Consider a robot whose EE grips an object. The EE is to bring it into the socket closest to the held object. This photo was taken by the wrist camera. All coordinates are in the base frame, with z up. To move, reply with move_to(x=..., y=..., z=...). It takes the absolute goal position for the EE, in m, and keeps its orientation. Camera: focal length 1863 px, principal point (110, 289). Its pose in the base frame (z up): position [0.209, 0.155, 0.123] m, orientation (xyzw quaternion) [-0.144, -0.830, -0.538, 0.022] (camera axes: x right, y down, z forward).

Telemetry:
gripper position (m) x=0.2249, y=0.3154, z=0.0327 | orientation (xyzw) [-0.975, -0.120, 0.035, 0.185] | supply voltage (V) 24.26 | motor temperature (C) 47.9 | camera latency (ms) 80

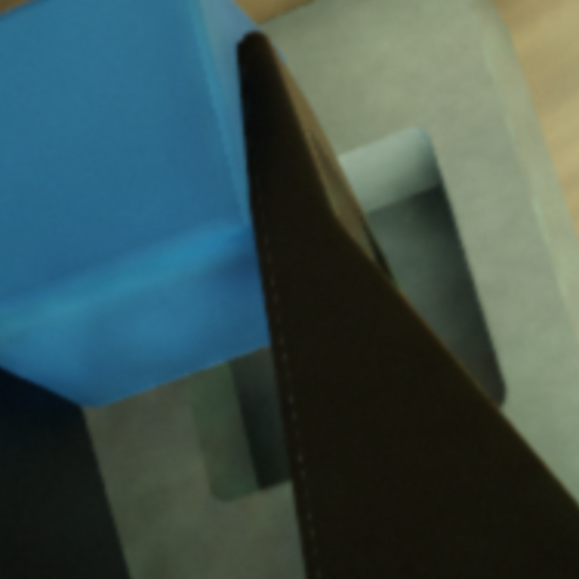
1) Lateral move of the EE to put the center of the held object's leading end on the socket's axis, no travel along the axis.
move_to(x=0.2216, y=0.3146, z=0.0338)
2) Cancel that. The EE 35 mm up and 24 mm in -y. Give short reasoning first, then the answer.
Now at x=0.2249, y=0.3154, z=0.0327
Move by x=0.0000, y=-0.0240, z=0.0350
x: 0.2249 + 0.0000 = 0.2249
y: 0.3154 - 0.0240 = 0.2914
z: 0.0327 + 0.0350 = 0.0677
Final answer: move_to(x=0.2249, y=0.2914, z=0.0677)
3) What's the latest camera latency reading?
80 ms
